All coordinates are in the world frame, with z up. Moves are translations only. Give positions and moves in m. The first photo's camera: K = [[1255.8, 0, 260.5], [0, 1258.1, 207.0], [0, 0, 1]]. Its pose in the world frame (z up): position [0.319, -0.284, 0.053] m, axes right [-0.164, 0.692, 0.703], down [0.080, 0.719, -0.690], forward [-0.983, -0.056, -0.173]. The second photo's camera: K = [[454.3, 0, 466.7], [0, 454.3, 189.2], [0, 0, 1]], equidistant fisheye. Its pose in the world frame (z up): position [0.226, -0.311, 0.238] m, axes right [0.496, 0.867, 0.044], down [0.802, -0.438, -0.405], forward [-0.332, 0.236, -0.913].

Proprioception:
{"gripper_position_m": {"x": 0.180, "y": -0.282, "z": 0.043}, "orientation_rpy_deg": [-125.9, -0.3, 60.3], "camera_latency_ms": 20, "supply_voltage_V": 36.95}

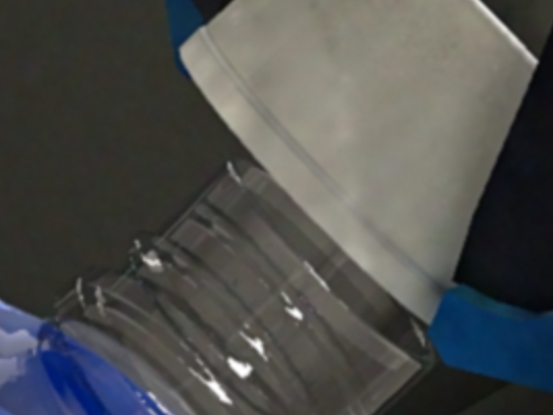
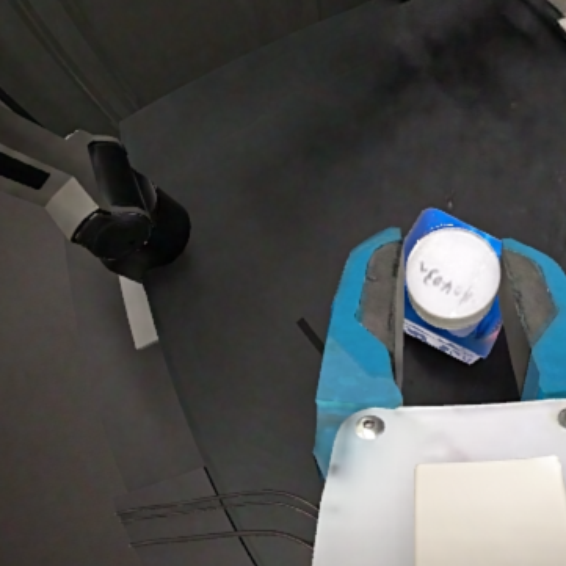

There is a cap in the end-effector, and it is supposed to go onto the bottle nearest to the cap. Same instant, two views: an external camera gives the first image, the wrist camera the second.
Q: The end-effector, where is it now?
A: {"x": 0.180, "y": -0.282, "z": 0.043}
